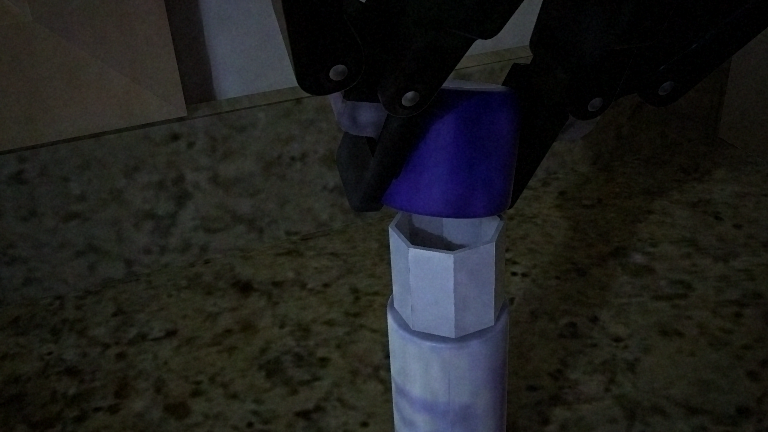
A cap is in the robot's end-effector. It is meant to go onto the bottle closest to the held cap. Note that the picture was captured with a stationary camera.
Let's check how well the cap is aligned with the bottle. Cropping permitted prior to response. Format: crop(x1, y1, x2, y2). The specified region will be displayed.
crop(350, 30, 610, 290)
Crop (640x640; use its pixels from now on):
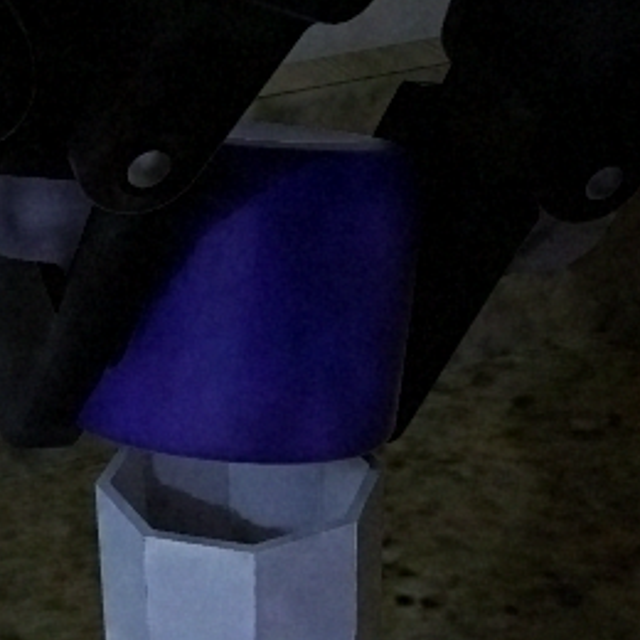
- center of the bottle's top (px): (238, 473)
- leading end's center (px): (223, 425)
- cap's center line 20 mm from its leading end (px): (239, 240)
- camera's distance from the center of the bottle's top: 21.1 cm
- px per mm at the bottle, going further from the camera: 4.7
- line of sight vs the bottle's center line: 58.7°
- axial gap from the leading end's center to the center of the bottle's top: 6 mm
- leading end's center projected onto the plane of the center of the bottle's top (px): (224, 476)
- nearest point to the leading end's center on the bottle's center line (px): (237, 422)

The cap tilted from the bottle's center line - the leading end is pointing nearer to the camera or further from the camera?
nearer

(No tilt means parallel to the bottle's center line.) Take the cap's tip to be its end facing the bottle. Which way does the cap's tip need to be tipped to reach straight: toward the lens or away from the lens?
Away from the lens, by 16.9°.

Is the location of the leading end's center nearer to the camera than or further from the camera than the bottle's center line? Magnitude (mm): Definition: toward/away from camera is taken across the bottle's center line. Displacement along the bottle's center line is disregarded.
1 mm nearer

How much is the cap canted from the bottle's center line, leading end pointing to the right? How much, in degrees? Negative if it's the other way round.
-6.2

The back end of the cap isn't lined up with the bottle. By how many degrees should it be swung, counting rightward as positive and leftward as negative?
-6.2°
